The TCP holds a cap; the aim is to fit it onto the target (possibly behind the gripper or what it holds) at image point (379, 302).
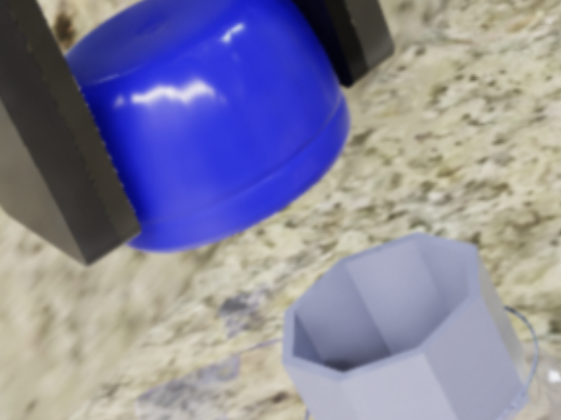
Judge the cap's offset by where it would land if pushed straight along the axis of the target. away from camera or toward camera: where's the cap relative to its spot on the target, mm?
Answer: away from camera, 12 mm
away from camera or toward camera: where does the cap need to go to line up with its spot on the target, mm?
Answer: toward camera, 12 mm
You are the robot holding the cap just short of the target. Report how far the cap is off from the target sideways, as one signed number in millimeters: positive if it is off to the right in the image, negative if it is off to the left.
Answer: -8 mm
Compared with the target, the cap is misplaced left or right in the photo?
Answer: Left
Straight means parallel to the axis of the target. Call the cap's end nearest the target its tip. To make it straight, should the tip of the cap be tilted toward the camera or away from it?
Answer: The tip should be tilted 4° away from the camera.
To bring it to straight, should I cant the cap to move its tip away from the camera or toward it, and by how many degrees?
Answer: Tip away from the camera, 4°
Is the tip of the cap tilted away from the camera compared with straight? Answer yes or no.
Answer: no
